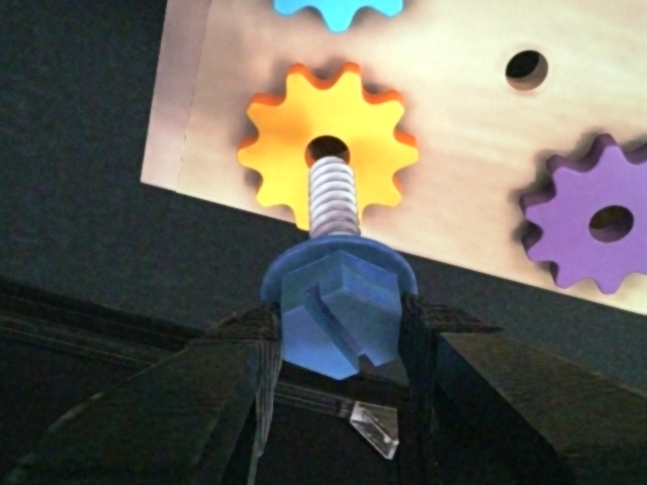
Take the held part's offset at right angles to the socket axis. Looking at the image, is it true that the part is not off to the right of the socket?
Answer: No

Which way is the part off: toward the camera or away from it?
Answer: Toward the camera, 4 mm.

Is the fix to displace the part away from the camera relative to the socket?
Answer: Yes

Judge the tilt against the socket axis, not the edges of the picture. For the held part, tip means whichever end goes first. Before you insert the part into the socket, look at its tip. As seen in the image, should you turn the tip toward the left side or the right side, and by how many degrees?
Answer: The right side, 4.8 degrees

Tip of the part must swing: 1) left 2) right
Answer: 2

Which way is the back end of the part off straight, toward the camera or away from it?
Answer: Away from the camera, by 8.1°.

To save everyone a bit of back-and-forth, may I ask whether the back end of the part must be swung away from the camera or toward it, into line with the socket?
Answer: Toward

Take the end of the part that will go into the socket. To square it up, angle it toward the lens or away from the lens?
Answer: Away from the lens
